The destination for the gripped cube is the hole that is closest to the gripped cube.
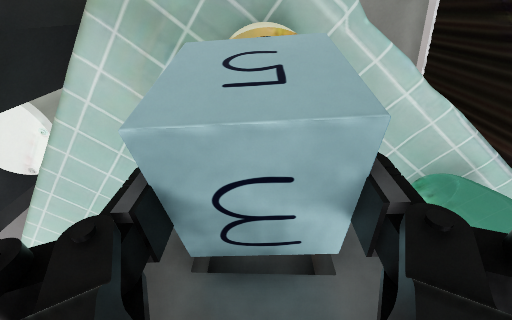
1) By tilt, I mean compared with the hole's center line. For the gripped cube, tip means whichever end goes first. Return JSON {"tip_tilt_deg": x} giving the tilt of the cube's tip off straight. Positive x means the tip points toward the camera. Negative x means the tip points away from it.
{"tip_tilt_deg": -10}

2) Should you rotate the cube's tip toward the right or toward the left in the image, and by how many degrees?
Toward the left, 4°

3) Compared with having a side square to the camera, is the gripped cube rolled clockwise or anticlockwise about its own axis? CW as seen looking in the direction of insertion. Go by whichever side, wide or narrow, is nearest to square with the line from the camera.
clockwise
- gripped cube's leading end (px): (262, 192)
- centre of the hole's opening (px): (262, 214)
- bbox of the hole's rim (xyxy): [190, 176, 336, 275]
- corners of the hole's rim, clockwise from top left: (215, 176), (308, 178), (336, 275), (190, 272)
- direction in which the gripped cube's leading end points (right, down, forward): [0.07, 0.73, 0.68]
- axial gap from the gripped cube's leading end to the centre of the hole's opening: 16.7 mm
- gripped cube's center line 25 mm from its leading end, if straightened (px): (264, 153)
